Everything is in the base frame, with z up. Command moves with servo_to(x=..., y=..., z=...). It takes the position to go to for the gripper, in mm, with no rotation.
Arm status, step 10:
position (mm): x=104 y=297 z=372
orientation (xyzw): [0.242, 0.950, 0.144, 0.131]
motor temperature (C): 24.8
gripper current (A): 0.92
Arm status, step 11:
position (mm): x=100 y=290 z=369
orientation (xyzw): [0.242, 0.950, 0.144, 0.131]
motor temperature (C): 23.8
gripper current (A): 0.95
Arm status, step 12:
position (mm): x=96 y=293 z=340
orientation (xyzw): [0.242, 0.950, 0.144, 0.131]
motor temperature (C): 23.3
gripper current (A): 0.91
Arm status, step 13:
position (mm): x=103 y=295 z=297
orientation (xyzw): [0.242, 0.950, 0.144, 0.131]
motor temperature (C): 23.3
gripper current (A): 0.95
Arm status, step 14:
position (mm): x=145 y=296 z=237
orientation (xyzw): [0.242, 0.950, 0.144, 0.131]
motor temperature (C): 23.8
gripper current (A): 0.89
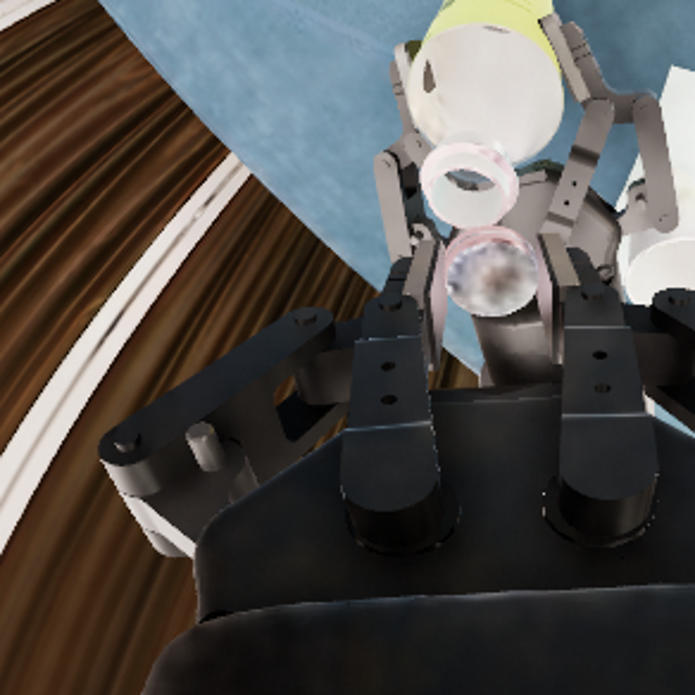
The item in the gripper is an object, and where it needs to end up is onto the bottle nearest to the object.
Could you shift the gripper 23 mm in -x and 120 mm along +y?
servo_to(x=122, y=416, z=237)

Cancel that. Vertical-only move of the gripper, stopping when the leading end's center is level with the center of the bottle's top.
servo_to(x=145, y=296, z=226)

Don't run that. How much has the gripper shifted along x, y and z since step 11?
x=45 y=6 z=-132
